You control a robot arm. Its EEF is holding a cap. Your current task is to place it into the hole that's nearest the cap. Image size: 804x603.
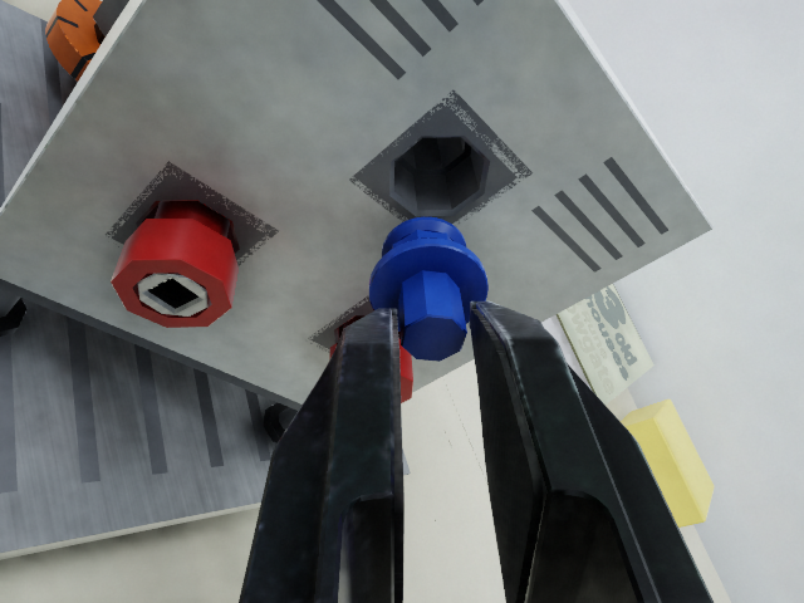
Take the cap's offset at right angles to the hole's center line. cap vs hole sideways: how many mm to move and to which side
5.5 mm, right
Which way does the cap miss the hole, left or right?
left
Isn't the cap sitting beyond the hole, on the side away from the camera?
Yes
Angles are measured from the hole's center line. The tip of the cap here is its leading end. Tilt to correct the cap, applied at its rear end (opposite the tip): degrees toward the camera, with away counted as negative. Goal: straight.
-9°
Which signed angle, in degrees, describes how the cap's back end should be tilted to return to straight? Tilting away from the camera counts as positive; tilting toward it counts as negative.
+9°
